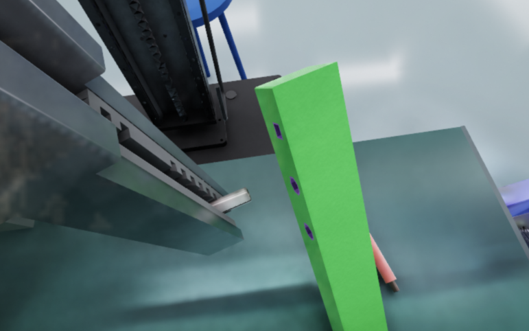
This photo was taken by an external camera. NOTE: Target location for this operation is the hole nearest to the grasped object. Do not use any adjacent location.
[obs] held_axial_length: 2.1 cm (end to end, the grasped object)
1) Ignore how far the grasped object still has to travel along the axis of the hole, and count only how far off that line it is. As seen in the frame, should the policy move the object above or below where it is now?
Below
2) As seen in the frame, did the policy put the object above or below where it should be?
Above
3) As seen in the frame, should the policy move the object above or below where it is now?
Below
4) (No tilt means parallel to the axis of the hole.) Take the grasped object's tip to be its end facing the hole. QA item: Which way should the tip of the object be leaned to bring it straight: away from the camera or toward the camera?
The tip should be leaned 11° away from the camera.
